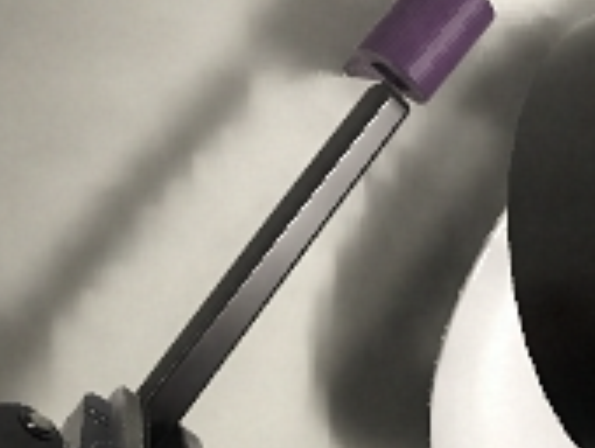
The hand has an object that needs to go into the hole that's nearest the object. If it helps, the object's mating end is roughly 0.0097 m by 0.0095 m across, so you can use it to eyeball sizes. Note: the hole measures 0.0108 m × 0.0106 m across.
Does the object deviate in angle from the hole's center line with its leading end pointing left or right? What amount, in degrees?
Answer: left, 1°
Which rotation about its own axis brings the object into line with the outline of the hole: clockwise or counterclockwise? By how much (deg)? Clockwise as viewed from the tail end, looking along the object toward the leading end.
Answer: Unclear from this view: probably between 7° counterclockwise and 47° counterclockwise. A closer look or another angle would help.
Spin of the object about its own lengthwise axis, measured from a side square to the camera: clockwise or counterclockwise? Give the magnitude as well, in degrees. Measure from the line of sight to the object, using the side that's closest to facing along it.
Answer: Hard to tell from this view: somewhere between 39° clockwise and 1° counterclockwise. I'd look again from closer, or from another side.
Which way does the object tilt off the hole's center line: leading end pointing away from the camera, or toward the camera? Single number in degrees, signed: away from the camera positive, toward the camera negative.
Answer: 3
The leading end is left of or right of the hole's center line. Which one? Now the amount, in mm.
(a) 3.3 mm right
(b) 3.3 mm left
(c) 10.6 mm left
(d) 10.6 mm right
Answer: a
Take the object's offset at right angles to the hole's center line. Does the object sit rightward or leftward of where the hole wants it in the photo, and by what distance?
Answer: Rightward, 3.3 mm
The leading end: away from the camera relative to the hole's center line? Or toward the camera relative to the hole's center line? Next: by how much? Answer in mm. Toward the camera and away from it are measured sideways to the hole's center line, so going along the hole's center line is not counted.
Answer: Hard to tell from this view: probably between 12.0 mm toward and 5.0 mm away. I'd look again from closer, or from another side.
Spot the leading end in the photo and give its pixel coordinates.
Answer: (395, 91)
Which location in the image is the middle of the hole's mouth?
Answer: (390, 76)
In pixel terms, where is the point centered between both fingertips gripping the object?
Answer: (135, 443)
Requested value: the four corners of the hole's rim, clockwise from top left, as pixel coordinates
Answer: (368, 62), (383, 62), (414, 90), (397, 89)
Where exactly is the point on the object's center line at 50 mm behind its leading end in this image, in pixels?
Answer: (267, 257)
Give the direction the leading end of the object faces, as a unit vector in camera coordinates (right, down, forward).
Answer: [0.61, -0.79, -0.06]
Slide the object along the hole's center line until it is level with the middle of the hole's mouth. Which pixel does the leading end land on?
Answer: (406, 79)
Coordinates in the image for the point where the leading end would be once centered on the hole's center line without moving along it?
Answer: (380, 88)
